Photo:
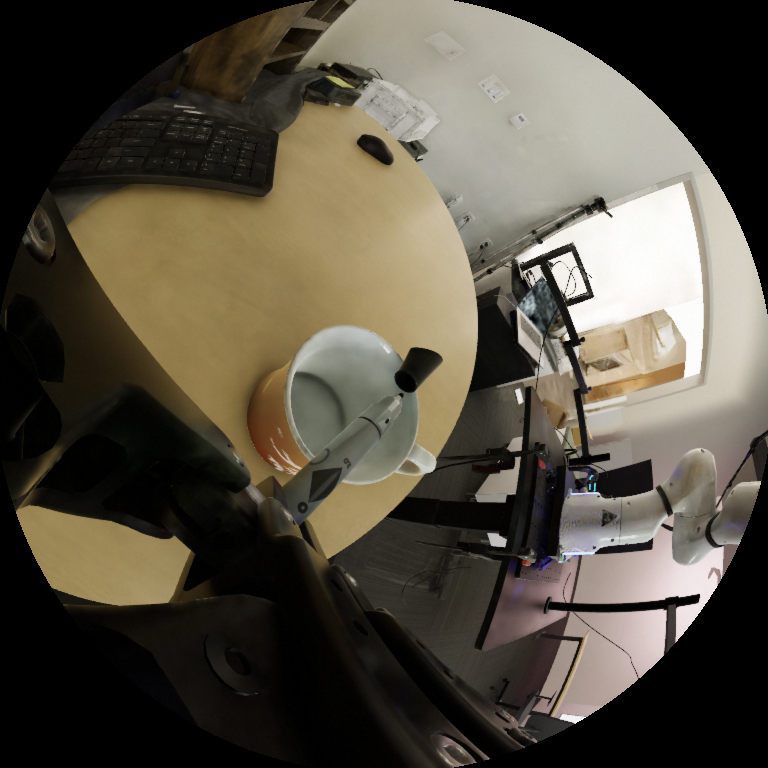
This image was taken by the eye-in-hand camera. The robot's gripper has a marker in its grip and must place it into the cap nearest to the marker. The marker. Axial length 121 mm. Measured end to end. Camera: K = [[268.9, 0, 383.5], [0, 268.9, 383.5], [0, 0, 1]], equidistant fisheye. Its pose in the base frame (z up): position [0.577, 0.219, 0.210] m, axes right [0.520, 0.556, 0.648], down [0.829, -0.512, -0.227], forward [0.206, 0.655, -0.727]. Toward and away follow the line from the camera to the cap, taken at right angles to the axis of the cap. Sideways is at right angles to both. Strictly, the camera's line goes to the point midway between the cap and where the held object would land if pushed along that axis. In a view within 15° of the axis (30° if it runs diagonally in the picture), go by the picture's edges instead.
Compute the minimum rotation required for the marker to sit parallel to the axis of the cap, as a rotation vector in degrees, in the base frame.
[5, 0, 2]
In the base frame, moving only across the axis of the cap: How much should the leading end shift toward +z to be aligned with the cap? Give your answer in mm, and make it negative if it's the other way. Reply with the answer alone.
-4.6
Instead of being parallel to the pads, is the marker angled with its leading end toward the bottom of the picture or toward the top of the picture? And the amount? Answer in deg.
1 degree up
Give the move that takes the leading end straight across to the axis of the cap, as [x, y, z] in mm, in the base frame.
[-2.2, 0.1, -4.6]
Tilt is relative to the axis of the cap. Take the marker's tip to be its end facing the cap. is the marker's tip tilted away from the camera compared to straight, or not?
yes
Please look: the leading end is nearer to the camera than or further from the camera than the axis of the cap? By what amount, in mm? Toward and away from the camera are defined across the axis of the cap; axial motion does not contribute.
3.6 mm nearer
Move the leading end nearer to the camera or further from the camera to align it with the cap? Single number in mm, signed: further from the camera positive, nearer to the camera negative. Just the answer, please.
3.6
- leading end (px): (403, 392)
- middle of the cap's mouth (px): (405, 381)
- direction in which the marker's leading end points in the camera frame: [0.52, -0.46, 0.72]
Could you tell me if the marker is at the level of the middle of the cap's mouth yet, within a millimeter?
no
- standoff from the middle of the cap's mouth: 10.6 mm
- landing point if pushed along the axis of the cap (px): (412, 383)
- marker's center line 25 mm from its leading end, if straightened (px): (378, 419)
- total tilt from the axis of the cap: 6 degrees
